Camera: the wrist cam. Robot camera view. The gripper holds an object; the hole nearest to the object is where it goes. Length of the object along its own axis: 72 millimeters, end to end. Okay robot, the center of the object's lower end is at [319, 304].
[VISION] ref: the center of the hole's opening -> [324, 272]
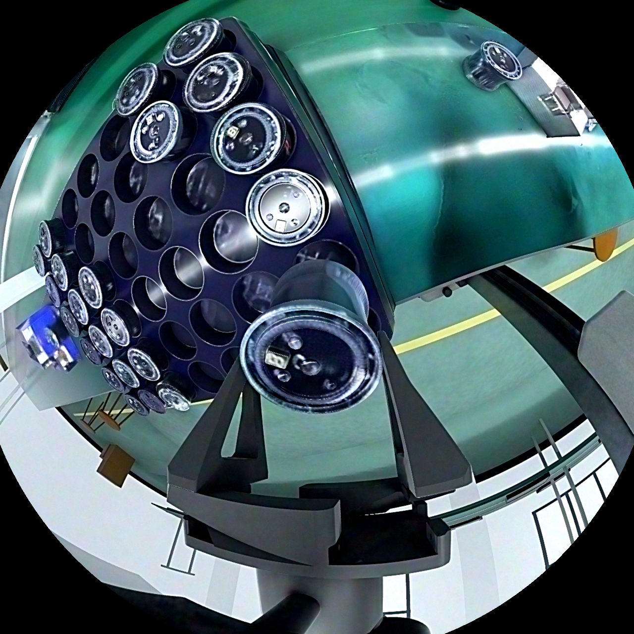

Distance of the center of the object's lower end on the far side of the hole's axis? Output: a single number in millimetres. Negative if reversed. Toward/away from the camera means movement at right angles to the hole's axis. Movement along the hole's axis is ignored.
-5.4
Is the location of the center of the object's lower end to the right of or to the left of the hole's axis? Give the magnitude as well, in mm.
left, 0.6 mm
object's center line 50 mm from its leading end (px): [313, 344]
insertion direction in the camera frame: [0.07, -0.50, 0.86]
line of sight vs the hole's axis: 19°
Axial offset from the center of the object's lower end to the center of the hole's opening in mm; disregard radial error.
Unclear from this far: probably 81 to 108 mm. A closer look would help.
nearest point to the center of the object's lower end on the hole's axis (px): [320, 310]
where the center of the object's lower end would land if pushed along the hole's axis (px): [324, 268]
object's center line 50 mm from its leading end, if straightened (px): [314, 344]
